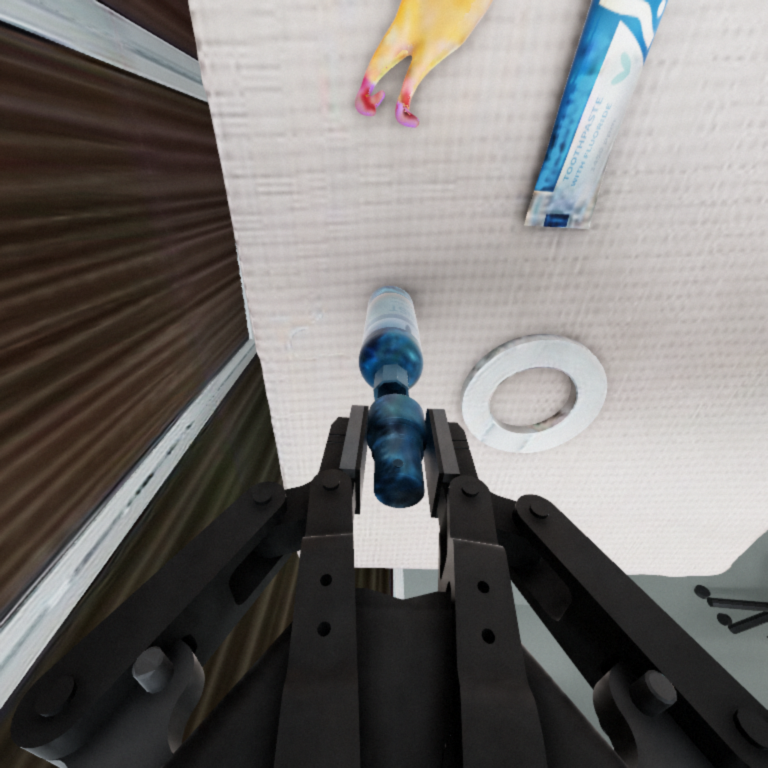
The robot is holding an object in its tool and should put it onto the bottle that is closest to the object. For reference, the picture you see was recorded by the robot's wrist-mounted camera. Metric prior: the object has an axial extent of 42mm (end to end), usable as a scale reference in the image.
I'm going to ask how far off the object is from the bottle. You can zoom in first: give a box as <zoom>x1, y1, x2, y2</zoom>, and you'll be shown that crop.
<zoom>320, 330, 510, 520</zoom>
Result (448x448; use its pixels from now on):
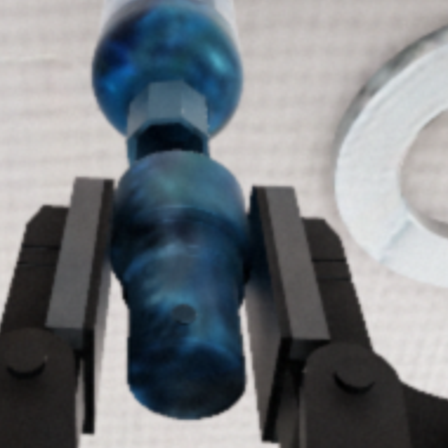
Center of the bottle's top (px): [168, 154]
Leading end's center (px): [179, 201]
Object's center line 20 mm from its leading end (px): [179, 276]
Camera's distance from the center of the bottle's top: 17.2 cm
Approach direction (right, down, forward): [0.02, -0.52, 0.85]
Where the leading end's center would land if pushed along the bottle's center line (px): [178, 133]
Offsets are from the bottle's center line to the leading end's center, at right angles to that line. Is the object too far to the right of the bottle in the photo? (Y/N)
Y
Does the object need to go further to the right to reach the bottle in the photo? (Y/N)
N
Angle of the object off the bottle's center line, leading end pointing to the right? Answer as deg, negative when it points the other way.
+1
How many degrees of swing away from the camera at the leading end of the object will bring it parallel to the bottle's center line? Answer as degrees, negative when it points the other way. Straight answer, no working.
+1
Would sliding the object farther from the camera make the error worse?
No
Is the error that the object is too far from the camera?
No
